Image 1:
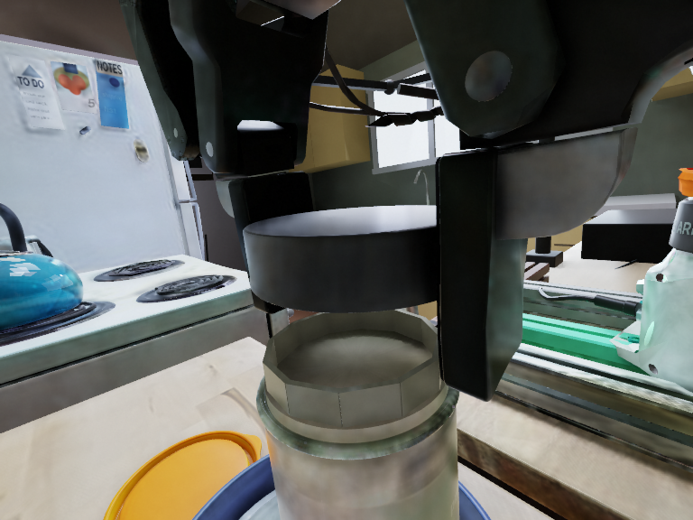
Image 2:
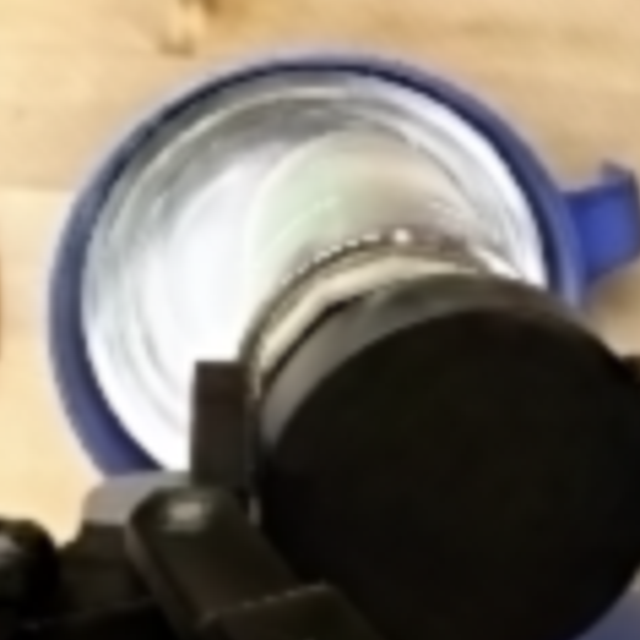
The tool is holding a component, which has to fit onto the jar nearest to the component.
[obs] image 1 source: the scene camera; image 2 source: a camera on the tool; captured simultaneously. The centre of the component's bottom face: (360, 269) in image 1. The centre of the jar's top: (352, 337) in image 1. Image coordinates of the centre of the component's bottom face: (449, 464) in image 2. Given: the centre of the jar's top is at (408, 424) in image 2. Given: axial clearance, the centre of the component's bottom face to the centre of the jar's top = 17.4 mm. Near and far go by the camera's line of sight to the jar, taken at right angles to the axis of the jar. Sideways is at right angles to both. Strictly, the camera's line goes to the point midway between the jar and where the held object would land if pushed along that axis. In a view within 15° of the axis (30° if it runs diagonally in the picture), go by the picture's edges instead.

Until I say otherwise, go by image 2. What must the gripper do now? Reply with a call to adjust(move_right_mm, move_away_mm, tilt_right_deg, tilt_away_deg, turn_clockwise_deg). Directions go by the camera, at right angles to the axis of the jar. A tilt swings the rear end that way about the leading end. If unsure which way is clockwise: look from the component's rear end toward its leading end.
adjust(-3.7, 0.5, -2, -2, 0)
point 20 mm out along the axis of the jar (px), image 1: (344, 258)
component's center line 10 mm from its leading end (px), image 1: (358, 226)
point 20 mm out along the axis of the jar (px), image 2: (425, 486)
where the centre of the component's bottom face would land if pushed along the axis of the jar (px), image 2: (432, 412)
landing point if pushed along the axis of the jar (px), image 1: (366, 337)
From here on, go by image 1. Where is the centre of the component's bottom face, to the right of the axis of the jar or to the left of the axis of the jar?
right
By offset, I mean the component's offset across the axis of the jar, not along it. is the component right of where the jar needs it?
yes
